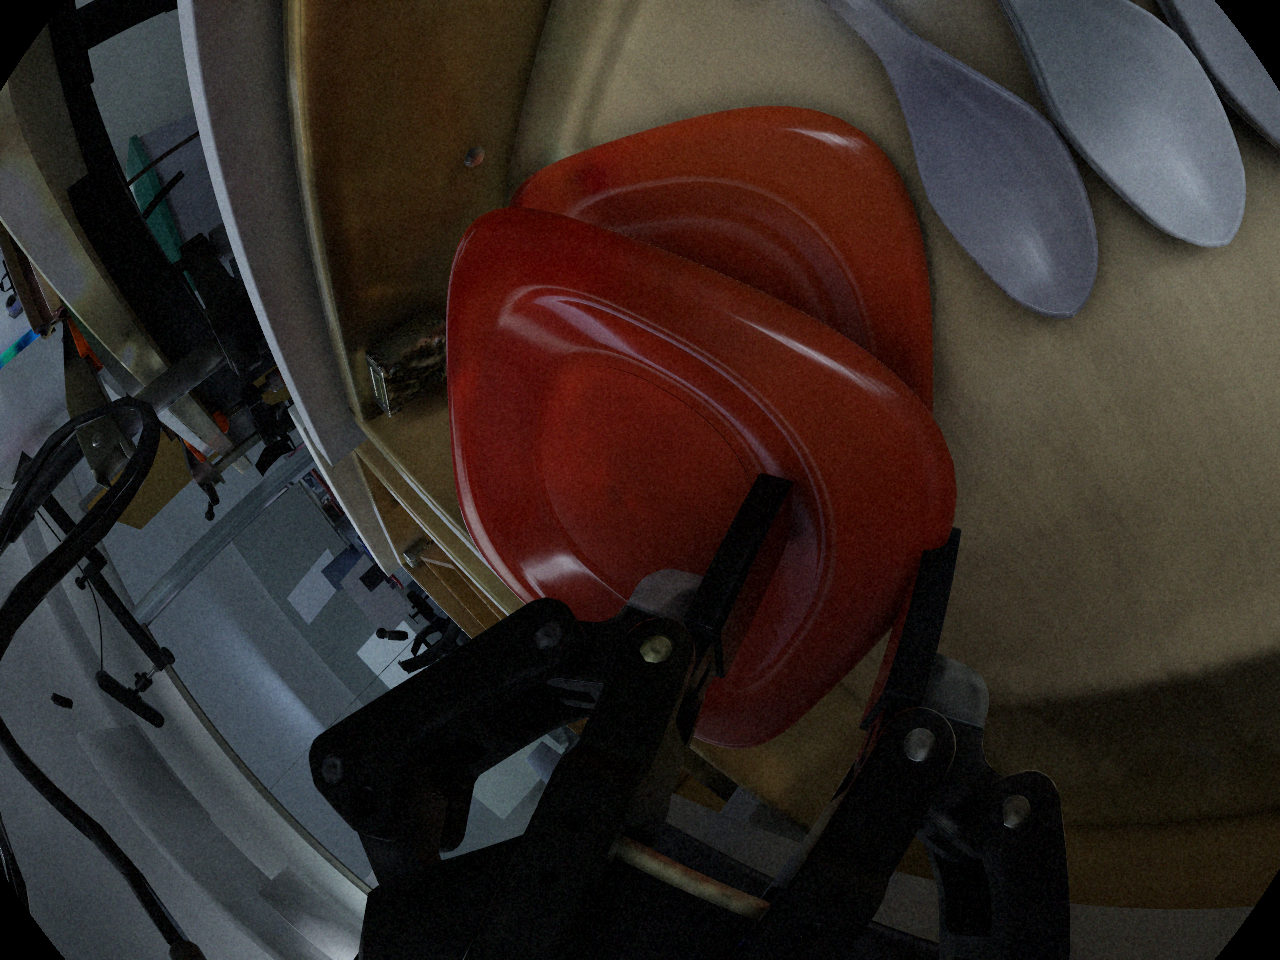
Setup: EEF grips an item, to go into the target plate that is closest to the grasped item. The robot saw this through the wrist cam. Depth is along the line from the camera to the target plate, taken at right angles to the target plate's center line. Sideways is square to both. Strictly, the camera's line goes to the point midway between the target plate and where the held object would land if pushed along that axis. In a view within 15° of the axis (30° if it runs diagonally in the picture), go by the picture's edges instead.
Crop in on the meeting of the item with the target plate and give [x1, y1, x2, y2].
[390, 0, 1140, 750]
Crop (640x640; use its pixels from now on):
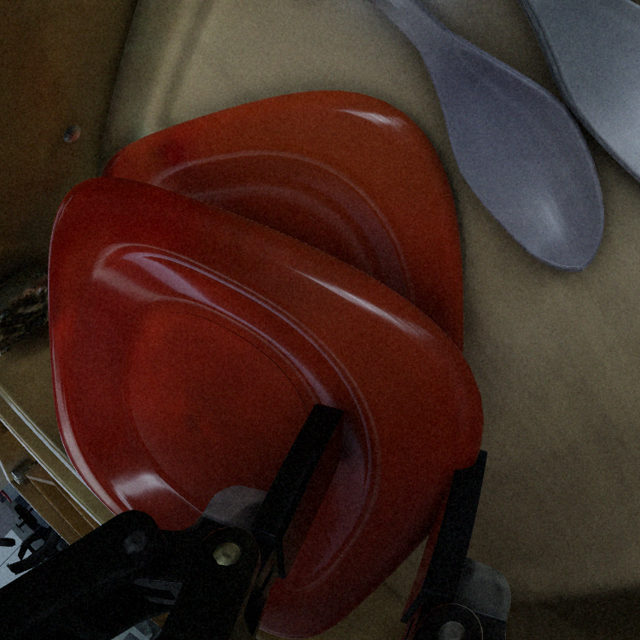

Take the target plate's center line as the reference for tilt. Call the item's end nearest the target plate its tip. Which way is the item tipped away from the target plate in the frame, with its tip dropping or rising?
dropping

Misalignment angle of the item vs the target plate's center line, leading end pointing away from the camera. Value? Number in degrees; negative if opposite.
+11.4

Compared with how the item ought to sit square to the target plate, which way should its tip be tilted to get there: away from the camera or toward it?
Toward it

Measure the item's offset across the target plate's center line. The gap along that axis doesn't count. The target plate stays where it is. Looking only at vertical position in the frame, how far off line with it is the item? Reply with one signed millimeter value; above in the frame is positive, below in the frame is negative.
-16.7 mm

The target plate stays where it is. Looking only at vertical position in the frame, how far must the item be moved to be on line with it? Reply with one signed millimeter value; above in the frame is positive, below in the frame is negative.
+16.7 mm

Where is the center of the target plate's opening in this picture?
(257, 315)

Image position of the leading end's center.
(210, 426)

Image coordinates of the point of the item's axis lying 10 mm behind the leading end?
(191, 440)

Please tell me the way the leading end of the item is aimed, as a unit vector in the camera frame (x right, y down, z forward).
[0.62, -0.44, 0.65]

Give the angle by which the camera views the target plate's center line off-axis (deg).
47.7

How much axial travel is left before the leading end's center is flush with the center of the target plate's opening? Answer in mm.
47.4 mm

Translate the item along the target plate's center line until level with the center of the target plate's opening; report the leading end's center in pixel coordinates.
(282, 350)

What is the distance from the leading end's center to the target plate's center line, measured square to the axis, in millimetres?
17.3
